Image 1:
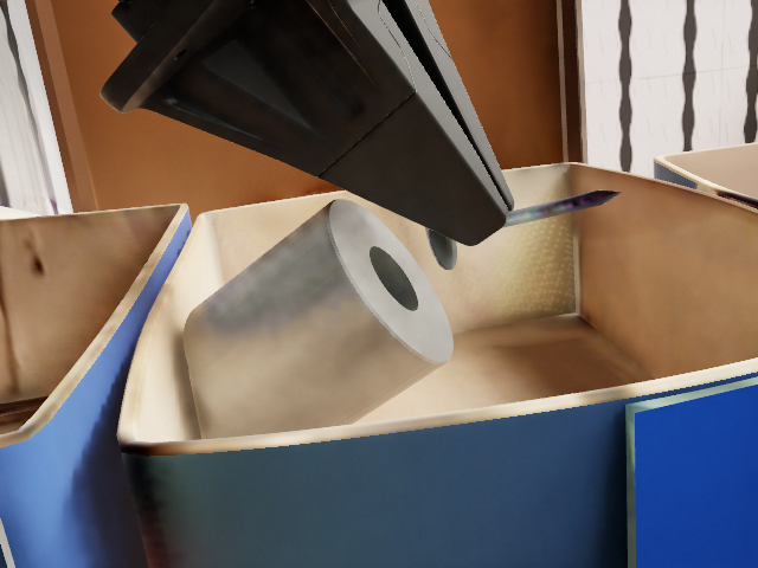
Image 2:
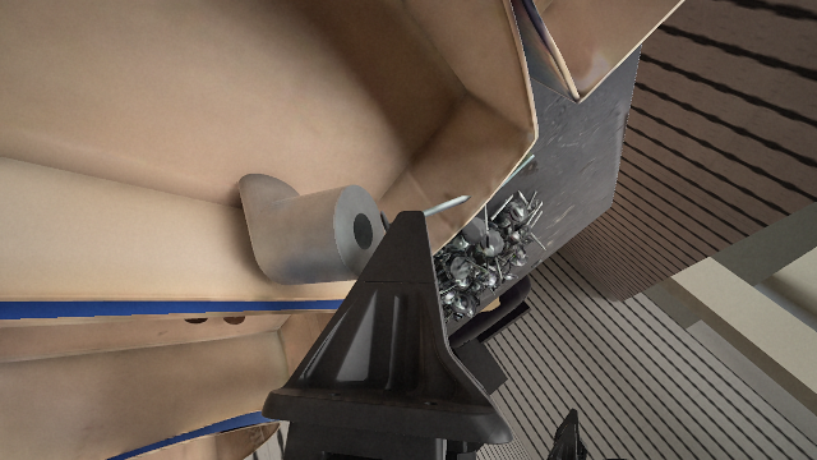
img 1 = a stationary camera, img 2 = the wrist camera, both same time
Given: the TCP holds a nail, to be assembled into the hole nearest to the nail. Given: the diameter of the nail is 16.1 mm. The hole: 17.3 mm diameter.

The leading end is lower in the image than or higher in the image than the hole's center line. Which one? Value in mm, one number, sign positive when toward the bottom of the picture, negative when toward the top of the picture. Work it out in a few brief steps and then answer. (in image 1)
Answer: Leading end at (435, 235), hole at (394, 278)
Gap along the axis ≈ 12.5 mm
Pushed straight in, it lands at (391, 267)
Its miss has a component of 10.4 px toward the top of the picture
Scale that way ≈ 4.47 px/mm
Offset = 10.4 / 4.47 = 2.3 mm
Final answer: -2.3

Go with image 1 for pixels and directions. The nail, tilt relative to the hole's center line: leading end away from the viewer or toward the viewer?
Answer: Away

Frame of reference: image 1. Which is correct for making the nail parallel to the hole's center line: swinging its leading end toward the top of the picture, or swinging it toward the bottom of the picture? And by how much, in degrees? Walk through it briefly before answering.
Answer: Leading end at (435, 235)
30 mm back along its center line: (569, 202)
If it were straight, that would be at (549, 153)
The difference has a component of 51.1 px toward the bottom of the picture
At about 4.85 px/mm, that's 51.1 / 4.85 = 10.5 mm
Its tail end leans asin(10.5 / 30) = 20° that way, so its leading end points toward the top of the picture
Final answer: Down, 20°

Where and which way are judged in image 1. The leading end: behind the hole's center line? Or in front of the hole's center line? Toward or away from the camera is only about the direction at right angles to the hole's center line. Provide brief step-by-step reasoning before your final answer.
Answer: Image 1: leading end at (435, 235), hole at (394, 278)
Image 2: leading end at (384, 228), hole at (363, 231)
Let g be the gap along the axis, d the offset away from image 1's camera, and s the offset downward in image 1
s ≈ -2.3 mm
In image 1 it looks 12.8 mm out along the axis: 0.95 g + 0.32 d = 12.8
In image 2 it looks 9.2 mm out along the axis: 0.87 g - 0.4 d + 0.29 s = 9.2
Solving: g = 12.6 mm, d = 2.7 mm
Final answer: Behind
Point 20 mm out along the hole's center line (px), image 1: (466, 226)
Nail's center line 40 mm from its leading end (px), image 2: (471, 195)
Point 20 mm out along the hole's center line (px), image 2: (403, 225)
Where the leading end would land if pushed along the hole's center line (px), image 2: (359, 232)
